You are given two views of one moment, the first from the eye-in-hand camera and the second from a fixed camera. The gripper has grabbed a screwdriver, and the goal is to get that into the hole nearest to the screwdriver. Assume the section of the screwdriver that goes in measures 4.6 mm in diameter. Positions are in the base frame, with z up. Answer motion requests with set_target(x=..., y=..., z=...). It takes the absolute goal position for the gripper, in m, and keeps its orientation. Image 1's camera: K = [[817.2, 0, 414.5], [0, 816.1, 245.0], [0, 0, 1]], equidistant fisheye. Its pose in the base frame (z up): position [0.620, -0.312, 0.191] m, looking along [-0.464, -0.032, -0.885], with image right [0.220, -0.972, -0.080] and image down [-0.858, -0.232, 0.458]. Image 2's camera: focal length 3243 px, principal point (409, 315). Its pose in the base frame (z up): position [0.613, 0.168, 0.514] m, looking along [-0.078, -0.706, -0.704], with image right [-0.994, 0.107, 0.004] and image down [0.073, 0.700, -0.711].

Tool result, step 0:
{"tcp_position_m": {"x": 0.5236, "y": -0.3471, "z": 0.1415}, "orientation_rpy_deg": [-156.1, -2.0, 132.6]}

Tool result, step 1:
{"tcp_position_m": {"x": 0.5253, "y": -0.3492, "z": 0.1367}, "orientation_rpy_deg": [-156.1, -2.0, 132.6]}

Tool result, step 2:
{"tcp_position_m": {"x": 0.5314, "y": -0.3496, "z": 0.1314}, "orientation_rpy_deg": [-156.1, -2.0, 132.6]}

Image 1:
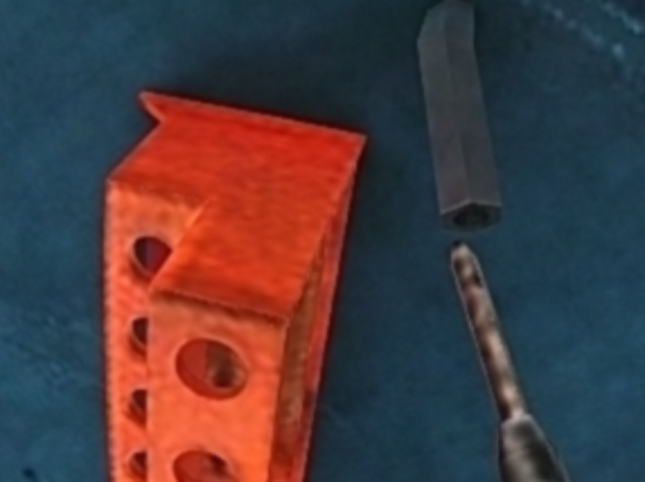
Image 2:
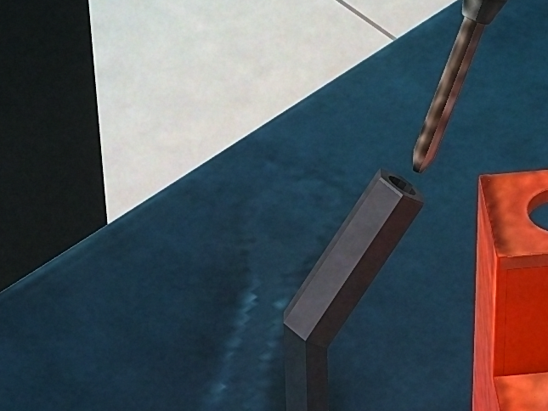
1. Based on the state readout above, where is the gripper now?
{"x": 0.5314, "y": -0.3496, "z": 0.1314}
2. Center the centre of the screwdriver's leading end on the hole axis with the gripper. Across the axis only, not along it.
set_target(x=0.5315, y=-0.3526, z=0.1302)
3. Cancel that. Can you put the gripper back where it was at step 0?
set_target(x=0.5236, y=-0.3471, z=0.1415)
